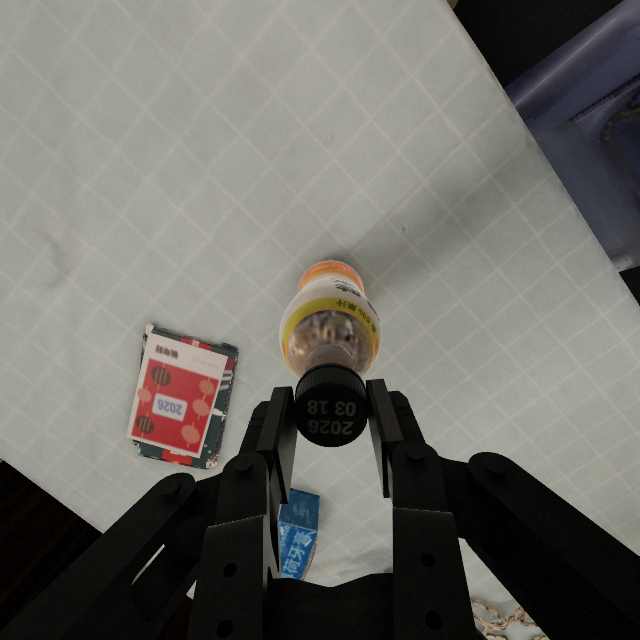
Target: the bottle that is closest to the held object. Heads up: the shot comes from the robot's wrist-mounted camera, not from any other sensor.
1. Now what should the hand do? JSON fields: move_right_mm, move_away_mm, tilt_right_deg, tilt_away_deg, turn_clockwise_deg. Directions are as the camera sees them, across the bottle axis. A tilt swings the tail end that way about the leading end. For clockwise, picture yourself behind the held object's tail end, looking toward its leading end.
{"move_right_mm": -0.4, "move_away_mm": 3.2, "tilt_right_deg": 0, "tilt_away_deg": -1, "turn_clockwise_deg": 0}
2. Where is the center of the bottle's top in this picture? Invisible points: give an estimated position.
[329, 381]
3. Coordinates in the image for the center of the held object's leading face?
[330, 394]
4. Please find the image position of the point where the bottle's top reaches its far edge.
[329, 403]
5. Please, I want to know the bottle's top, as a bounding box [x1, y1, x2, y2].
[304, 357, 355, 403]
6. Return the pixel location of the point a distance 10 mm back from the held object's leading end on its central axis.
[330, 407]
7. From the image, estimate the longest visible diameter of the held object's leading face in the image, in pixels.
71 px
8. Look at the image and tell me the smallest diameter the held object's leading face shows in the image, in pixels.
62 px
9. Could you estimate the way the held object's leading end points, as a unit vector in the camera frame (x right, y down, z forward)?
[0.03, -0.31, 0.95]
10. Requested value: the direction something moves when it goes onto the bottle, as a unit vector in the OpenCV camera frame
[0.03, -0.30, 0.95]
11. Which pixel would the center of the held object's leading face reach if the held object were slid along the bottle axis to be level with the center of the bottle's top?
[330, 375]
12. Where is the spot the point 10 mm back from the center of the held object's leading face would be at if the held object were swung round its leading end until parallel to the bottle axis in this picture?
[330, 407]
